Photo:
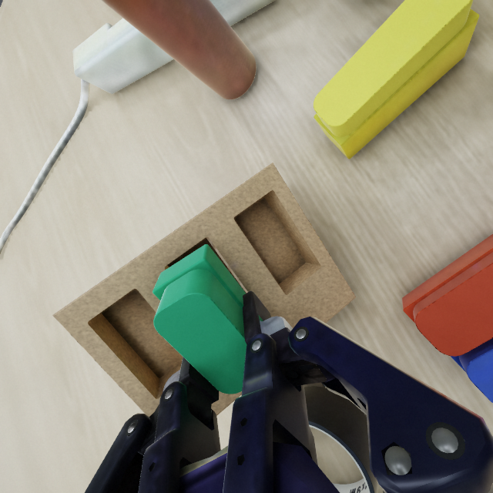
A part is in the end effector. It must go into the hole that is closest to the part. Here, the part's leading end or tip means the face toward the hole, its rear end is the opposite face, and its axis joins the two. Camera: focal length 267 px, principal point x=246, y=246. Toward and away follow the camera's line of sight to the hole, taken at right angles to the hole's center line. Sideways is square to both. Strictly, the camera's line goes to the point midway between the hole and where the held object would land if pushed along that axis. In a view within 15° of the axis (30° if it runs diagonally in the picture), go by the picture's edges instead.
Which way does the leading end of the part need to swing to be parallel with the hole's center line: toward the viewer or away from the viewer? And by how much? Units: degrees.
13° away
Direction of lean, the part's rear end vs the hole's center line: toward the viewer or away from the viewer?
Away
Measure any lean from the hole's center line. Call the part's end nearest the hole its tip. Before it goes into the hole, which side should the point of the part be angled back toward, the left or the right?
It should be angled back toward the left.
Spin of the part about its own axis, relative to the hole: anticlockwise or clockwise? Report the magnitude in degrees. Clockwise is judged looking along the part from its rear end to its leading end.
1° anticlockwise
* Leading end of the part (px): x=217, y=298
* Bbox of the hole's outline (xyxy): [163, 236, 263, 345]
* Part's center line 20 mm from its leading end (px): x=216, y=321
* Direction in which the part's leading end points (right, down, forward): [-0.08, -0.40, 0.91]
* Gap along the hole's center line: 15.0 mm
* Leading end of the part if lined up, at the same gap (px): x=219, y=298
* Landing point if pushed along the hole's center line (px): x=213, y=292
